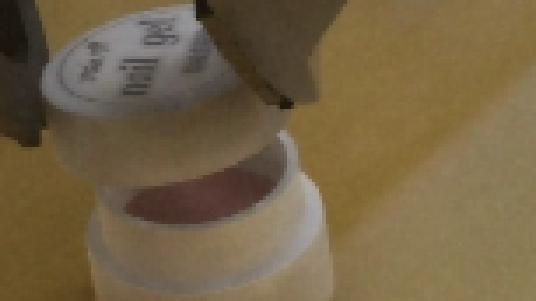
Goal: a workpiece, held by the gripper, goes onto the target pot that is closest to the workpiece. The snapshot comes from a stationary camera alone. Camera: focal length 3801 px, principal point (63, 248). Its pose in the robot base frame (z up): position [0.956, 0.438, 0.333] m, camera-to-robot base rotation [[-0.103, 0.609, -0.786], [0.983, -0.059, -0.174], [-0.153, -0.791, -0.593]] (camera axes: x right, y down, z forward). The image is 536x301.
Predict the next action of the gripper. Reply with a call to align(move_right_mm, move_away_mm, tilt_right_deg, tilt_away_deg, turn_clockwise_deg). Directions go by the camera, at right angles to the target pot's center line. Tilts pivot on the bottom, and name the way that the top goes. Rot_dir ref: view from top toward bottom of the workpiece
align(2.2, 1.2, 3, -9, 0)
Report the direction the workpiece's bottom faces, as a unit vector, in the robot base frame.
[0.14, 0.08, -0.99]
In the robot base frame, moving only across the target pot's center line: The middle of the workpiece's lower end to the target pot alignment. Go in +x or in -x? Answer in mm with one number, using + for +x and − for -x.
-1.6
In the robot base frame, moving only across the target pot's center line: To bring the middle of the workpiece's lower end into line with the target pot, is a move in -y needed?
No
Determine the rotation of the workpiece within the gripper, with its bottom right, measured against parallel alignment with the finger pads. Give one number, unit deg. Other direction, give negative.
-0.4
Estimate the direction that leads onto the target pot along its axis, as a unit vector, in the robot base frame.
[0.00, 0.00, -1.00]
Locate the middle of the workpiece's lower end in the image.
(173, 128)
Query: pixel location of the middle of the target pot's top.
(195, 168)
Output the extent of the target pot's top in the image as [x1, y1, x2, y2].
[93, 108, 296, 231]
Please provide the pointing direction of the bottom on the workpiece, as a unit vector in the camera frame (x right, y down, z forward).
[0.21, 0.86, 0.46]
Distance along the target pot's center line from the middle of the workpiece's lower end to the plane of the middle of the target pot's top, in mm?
8.3 mm
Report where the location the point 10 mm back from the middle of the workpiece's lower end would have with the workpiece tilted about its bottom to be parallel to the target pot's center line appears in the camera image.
(163, 68)
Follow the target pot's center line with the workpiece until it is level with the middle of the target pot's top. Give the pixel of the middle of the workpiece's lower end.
(181, 175)
